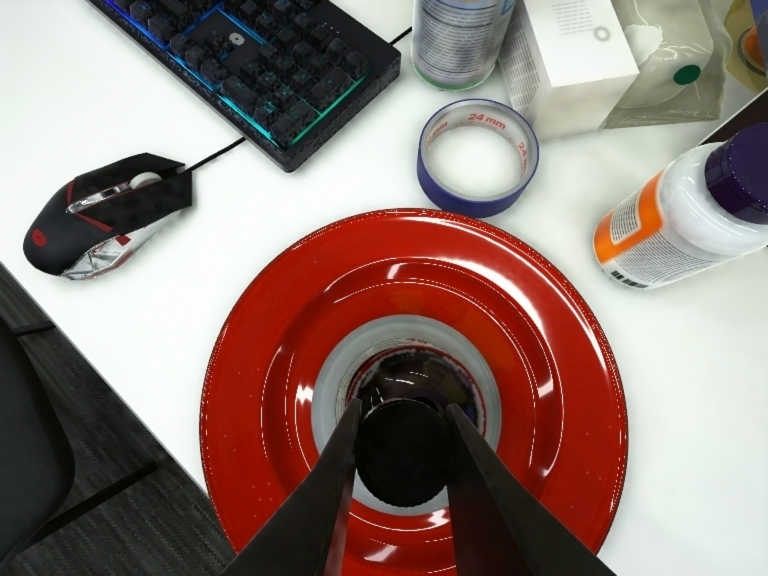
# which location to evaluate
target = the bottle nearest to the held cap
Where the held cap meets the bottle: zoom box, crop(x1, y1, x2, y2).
crop(320, 360, 520, 560)
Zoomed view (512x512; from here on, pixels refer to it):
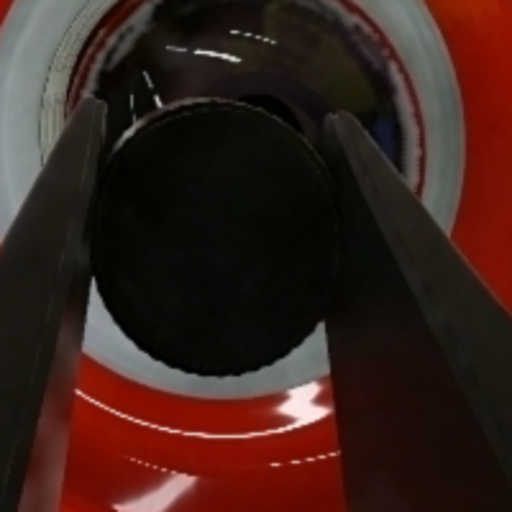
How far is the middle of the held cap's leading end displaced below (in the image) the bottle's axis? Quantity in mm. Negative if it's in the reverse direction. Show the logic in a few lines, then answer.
Leading end at (205, 212), bottle at (261, 162)
Gap along the axis ≈ 3.9 mm
Pushed straight on, it lands at (204, 207)
Its miss has a component of 45.9 px toward the bottom of the picture
Scale that way ≈ 8.5 px/mm
Offset = 45.9 / 8.5 = 5.4 mm
=> 5.4
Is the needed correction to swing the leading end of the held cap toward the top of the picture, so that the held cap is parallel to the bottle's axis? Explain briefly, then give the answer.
Leading end at (205, 212)
20 mm back along its center line: (219, 232)
If it were straight, that would be at (210, 239)
The difference has a component of 6.6 px toward the top of the picture
At about 10.67 px/mm, that's 6.6 / 10.67 = 0.6 mm
Its tail end leans asin(0.6 / 20) = 2° that way, so its leading end points toward the bottom of the picture
=> yes
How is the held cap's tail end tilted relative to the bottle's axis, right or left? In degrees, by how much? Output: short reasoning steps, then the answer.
Leading end at (205, 212)
20 mm back along its center line: (219, 232)
If it were straight, that would be at (210, 239)
The difference has a component of 9.2 px right
At about 9.92 px/mm, that's 9.2 / 9.92 = 0.9 mm
Its tail end leans asin(0.9 / 20) = 3° that way, so its leading end points left
=> 3° right
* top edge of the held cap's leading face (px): (203, 95)
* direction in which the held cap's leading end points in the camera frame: [-0.03, 0.29, 0.96]
